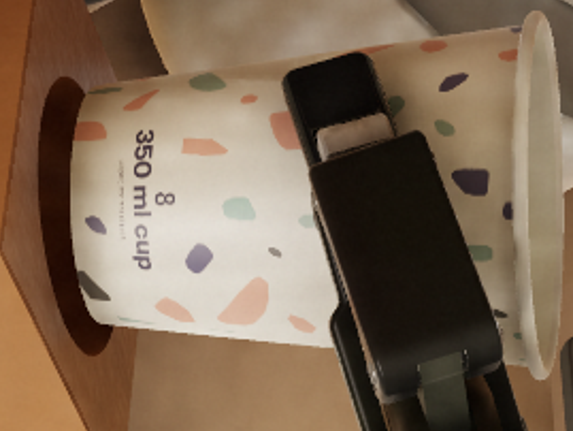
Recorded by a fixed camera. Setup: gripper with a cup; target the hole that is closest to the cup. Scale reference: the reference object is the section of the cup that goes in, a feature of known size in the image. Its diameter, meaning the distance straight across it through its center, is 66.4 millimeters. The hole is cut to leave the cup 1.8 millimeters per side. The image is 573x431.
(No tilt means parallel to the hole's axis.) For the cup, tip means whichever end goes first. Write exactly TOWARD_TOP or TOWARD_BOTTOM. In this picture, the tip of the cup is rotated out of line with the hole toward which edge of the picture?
TOWARD_TOP
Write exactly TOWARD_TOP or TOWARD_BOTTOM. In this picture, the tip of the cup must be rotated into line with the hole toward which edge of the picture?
TOWARD_BOTTOM
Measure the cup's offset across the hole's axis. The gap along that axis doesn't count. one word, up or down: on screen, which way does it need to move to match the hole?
down
